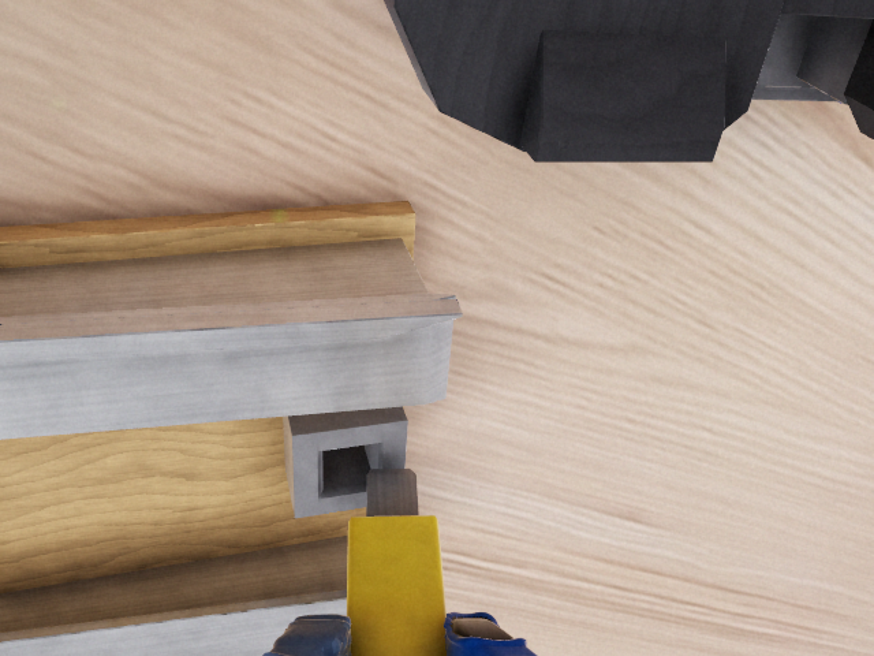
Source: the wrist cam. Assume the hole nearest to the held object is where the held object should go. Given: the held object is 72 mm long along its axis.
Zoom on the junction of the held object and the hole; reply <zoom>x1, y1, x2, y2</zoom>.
<zoom>270, 376, 550, 656</zoom>
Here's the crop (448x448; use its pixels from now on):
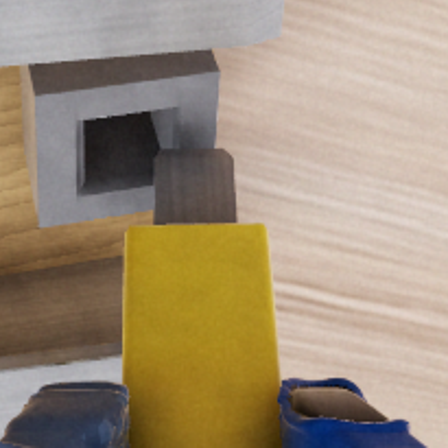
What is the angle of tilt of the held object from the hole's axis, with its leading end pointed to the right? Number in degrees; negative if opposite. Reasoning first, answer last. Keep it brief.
Leading end at (192, 169)
30 mm back along its center line: (197, 331)
If it were straight, that would be at (242, 324)
The difference has a component of 45.3 px to the left
At about 7.36 px/mm, that's 45.3 / 7.36 = 6.2 mm
Its back end leans asin(6.2 / 30) = 12° that way, so its leading end points to the right
Answer: +12
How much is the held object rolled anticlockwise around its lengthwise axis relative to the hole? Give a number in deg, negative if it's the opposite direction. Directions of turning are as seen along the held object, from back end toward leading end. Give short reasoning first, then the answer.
Across its leading end, its midline runs from (157, 170) to (227, 169)
Matched to the hole, that would run from (157, 169) to (227, 169)
So it's rolled about 1° anticlockwise
Answer: +1
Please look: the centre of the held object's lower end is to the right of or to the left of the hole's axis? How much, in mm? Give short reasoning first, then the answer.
Leading end at (192, 169), hole at (128, 152)
Gap along the axis ≈ 3.6 mm
Pushed straight in, it lands at (186, 153)
Its miss has a component of 55.7 px to the right
Scale that way ≈ 6.5 px/mm
Offset = 55.7 / 6.5 = 8.6 mm
Answer: 8.6 mm right
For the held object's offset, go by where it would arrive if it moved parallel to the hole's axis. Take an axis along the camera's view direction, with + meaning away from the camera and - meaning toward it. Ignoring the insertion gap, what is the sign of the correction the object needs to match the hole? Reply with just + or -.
-
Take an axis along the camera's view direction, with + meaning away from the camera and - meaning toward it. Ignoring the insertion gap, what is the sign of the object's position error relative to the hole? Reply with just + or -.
+
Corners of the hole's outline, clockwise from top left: (79, 122), (177, 109), (174, 179), (79, 194)
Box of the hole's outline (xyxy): [79, 109, 177, 194]
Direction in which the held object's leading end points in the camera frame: [-0.07, -0.59, 0.80]
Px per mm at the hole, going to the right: 6.6
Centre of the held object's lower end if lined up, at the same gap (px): (133, 168)
